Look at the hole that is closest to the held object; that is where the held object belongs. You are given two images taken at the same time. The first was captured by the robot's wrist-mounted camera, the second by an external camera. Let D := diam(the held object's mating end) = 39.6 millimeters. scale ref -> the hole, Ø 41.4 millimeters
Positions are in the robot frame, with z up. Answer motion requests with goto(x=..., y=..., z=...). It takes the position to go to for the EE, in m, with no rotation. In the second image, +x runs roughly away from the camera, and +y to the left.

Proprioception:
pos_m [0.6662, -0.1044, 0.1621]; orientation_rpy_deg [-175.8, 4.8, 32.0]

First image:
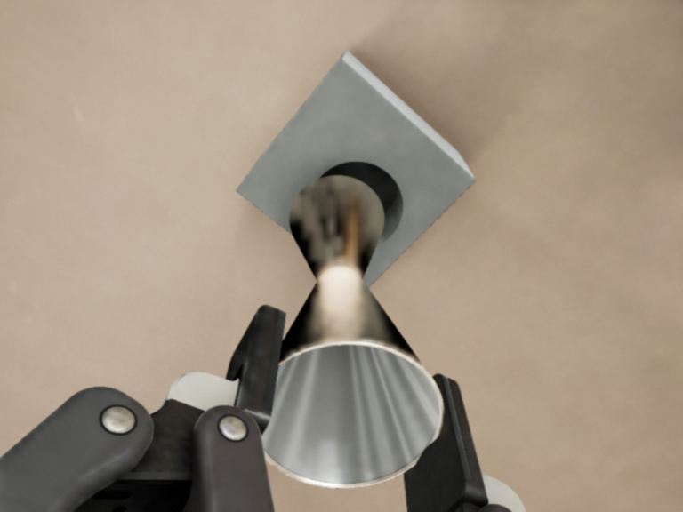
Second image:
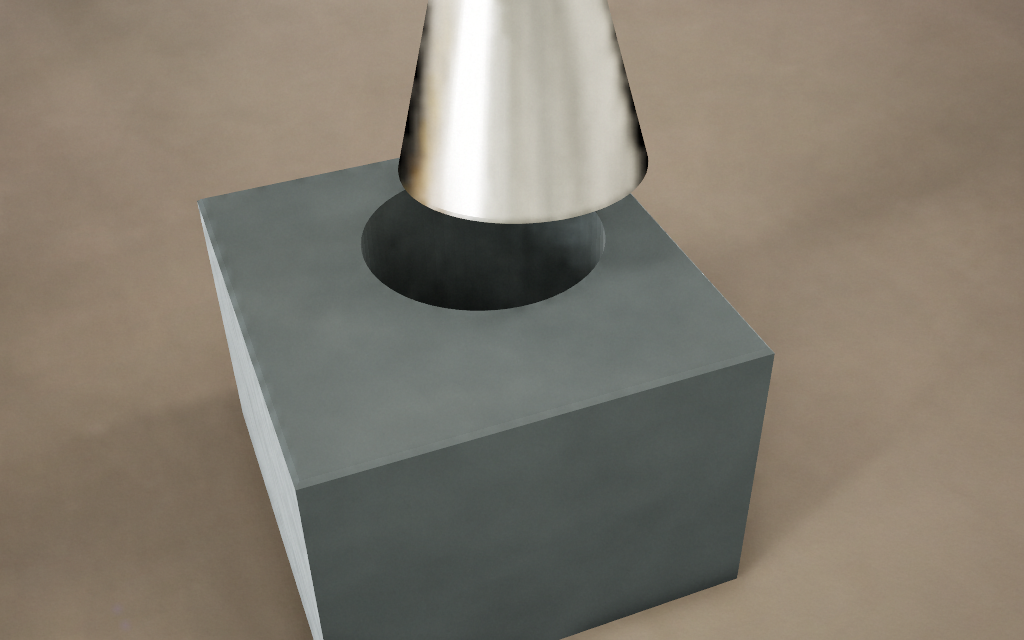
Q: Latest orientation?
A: [-175.8, 4.8, 32.0]
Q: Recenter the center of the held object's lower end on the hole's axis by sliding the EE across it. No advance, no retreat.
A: goto(x=0.6699, y=-0.0977, z=0.1621)
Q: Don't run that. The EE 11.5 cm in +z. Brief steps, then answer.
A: Now at [0.6662, -0.1044, 0.1621]
Move by [0.0000, 0.0000, 0.1150]
x: 0.6662 + 0.0000 = 0.6662
y: -0.1044 + 0.0000 = -0.1044
z: 0.1621 + 0.1150 = 0.2771
Final answer: goto(x=0.6662, y=-0.1044, z=0.2771)
